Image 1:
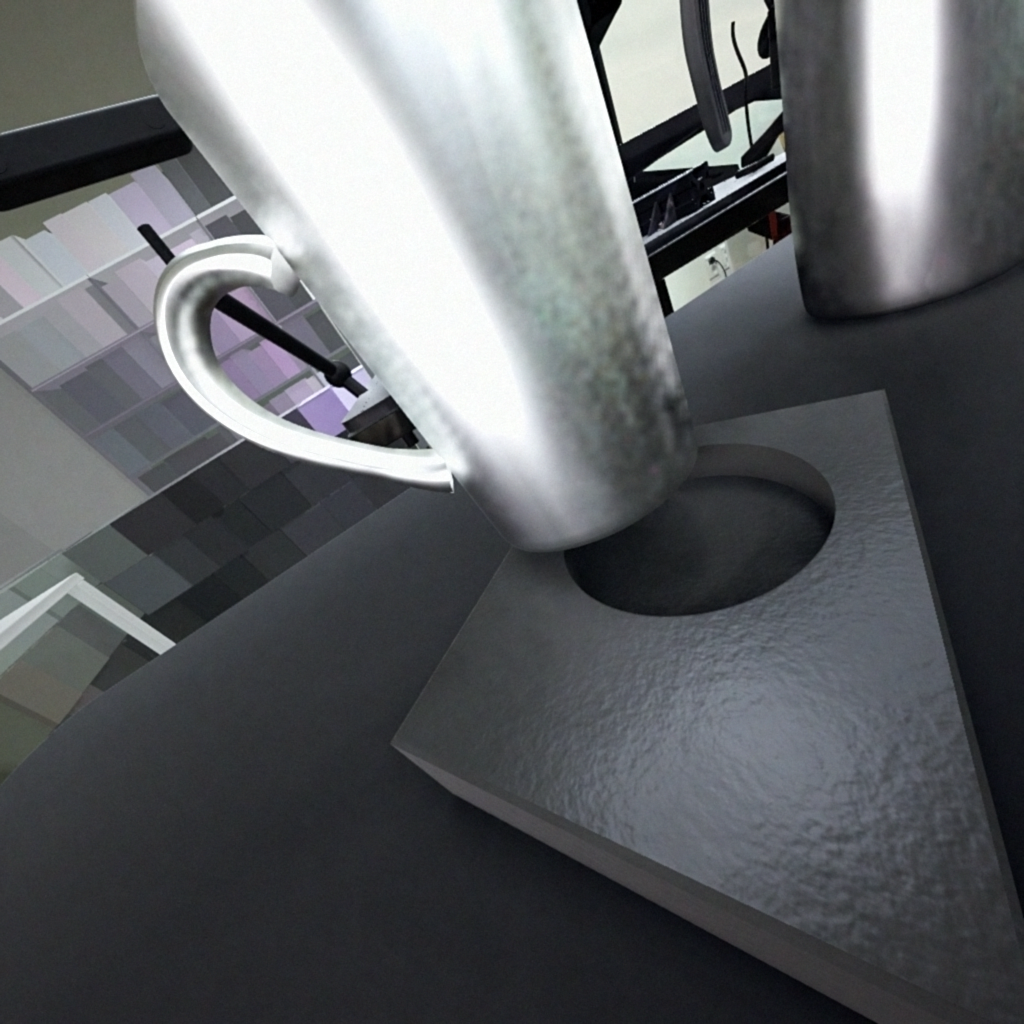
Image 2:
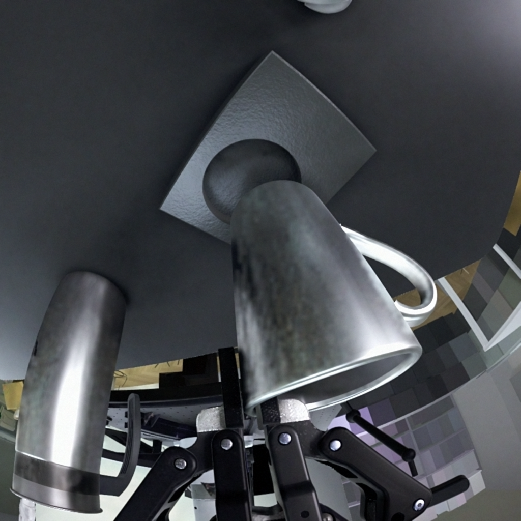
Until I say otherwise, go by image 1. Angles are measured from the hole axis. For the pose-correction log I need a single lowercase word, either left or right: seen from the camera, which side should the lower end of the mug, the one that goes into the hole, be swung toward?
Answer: left
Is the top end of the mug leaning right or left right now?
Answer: Left
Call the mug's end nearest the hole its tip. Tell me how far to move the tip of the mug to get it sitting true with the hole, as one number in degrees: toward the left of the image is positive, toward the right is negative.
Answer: 2°
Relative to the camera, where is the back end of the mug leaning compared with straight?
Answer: Away from the camera
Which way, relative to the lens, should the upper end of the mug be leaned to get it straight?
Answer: Toward the lens
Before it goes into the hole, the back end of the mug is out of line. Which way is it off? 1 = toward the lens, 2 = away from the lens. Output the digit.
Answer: 2
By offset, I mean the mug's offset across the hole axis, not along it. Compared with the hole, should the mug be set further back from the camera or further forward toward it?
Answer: Further forward
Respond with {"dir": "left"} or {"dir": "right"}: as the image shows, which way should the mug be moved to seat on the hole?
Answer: {"dir": "right"}
